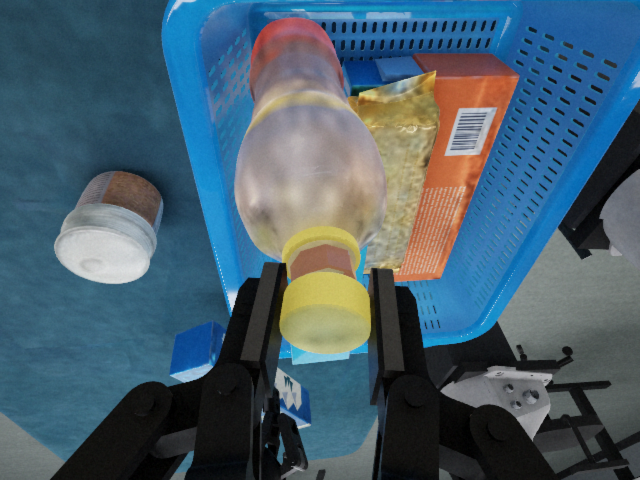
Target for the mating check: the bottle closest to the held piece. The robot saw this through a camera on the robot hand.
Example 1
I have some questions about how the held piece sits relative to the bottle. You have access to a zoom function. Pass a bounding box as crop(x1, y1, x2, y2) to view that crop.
crop(270, 230, 400, 360)
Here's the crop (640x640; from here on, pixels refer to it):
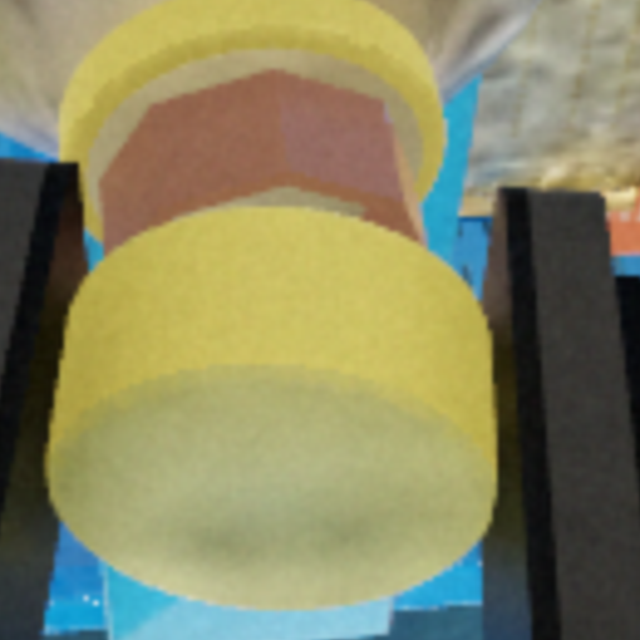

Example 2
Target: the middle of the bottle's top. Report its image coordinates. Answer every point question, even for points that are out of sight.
(271, 281)

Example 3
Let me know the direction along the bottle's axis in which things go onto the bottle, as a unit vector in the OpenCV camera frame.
[-0.10, -0.71, 0.70]

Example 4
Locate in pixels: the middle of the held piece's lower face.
(277, 333)

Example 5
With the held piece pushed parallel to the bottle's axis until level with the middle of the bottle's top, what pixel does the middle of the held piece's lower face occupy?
(267, 261)

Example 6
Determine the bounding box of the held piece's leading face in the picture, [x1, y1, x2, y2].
[69, 195, 489, 451]

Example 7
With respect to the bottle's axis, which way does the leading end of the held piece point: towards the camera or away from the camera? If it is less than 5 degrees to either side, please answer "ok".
ok

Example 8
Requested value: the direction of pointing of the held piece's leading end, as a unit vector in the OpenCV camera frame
[0.05, -0.70, 0.71]

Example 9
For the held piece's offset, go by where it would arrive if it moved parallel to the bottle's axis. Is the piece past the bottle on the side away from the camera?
No

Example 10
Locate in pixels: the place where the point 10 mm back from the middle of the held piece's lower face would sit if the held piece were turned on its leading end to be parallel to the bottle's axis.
(295, 457)

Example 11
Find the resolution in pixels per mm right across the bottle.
13.7

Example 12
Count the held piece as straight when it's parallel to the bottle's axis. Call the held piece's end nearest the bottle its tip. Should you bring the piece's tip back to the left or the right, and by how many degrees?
The left, 8°

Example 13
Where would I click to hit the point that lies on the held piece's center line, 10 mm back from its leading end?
(272, 457)

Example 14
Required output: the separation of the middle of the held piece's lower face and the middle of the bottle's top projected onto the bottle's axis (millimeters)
6 mm
